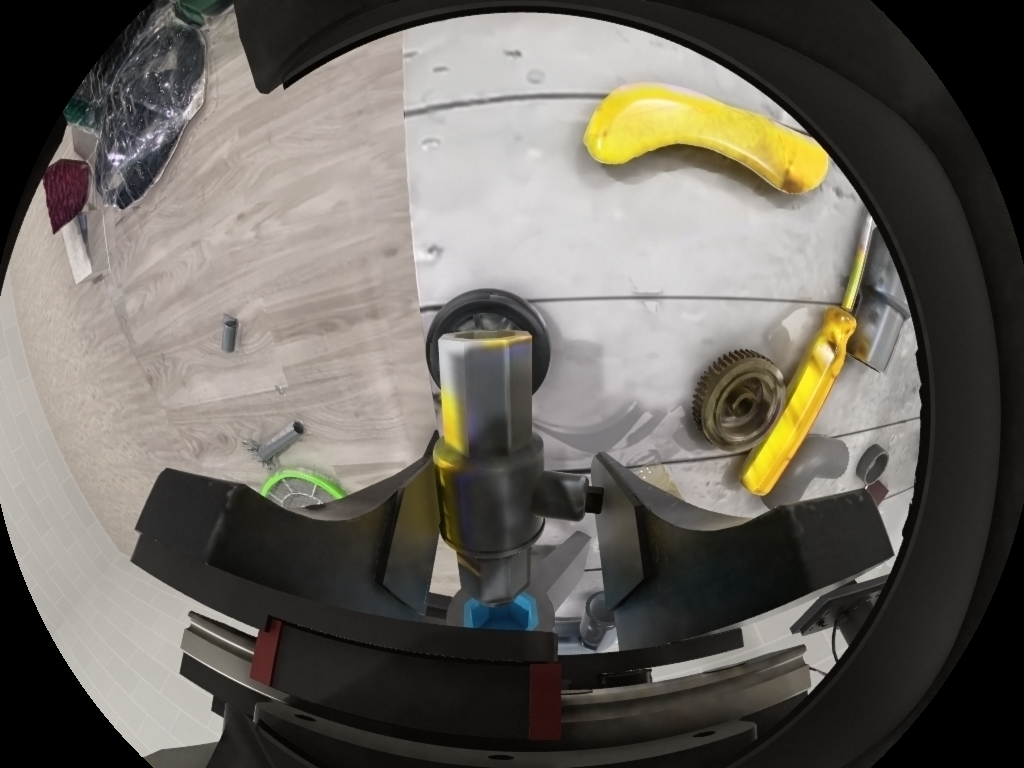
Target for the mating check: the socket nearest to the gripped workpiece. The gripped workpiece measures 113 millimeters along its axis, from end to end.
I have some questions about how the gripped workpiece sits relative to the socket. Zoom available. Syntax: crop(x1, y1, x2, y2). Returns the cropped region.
crop(280, 220, 700, 640)
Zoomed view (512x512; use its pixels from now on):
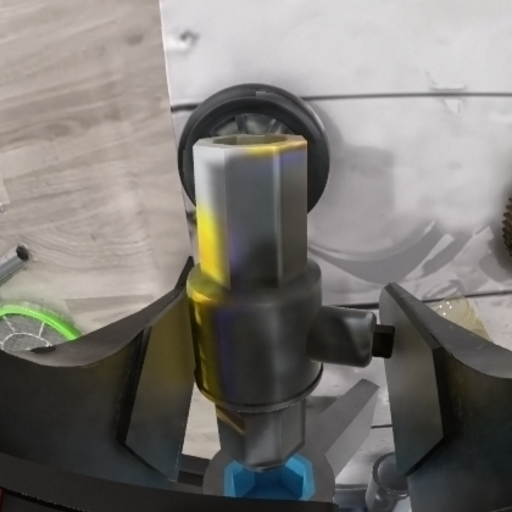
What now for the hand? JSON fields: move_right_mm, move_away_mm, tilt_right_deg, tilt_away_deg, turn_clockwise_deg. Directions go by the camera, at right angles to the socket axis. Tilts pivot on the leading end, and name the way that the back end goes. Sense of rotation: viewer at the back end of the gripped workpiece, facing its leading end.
{"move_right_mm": 1.8, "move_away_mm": 2.8, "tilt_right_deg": 1, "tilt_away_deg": -9, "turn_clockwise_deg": 0}
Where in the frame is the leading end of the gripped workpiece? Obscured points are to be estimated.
[263, 451]
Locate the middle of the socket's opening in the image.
[269, 480]
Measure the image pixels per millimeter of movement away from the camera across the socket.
1.9
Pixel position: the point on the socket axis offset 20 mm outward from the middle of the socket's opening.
[268, 455]
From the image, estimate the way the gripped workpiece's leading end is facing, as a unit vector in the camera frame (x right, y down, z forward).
[0.01, 0.97, 0.23]
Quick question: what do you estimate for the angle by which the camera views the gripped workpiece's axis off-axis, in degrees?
43.9 degrees
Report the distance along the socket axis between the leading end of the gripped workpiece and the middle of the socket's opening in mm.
27.1 mm
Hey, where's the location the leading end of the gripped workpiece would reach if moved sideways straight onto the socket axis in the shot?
[268, 445]
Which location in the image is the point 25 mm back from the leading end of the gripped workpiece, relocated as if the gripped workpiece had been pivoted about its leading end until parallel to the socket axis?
[261, 409]
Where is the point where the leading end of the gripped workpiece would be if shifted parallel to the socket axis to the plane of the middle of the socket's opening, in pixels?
[264, 486]
